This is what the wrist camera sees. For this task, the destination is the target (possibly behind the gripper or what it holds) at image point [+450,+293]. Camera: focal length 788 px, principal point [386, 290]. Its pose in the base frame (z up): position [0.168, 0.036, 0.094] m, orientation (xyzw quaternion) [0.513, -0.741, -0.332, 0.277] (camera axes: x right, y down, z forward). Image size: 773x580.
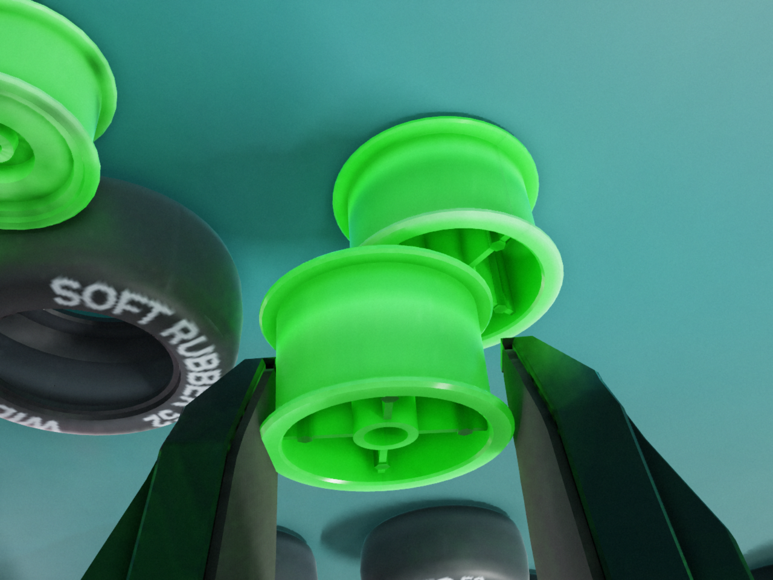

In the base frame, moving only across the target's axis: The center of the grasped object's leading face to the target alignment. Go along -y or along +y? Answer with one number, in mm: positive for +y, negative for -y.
-11
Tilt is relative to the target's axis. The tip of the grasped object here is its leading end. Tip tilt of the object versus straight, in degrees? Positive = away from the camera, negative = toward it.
-4.1°
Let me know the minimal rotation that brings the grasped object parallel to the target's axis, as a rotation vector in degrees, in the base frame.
[1, 4, 0]
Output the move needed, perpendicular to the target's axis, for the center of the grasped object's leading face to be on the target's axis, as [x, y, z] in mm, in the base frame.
[-3.3, -10.7, 0.0]
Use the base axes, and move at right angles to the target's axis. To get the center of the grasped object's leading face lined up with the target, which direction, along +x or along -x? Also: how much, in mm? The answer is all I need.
3 mm -x
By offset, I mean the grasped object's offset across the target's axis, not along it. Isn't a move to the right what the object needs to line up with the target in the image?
Yes
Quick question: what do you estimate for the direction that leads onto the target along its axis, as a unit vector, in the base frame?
[0.00, 0.00, -1.00]
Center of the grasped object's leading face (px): [376, 314]
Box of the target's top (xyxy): [336, 213, 565, 357]
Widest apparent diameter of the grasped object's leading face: 233 px
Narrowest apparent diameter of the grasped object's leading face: 127 px
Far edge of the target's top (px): [453, 357]
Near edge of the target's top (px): [445, 213]
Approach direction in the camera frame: [-0.07, -0.78, 0.63]
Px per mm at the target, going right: 6.7
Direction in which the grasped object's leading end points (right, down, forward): [-0.07, -0.82, 0.57]
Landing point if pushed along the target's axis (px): [375, 298]
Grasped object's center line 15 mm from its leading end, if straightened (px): [383, 403]
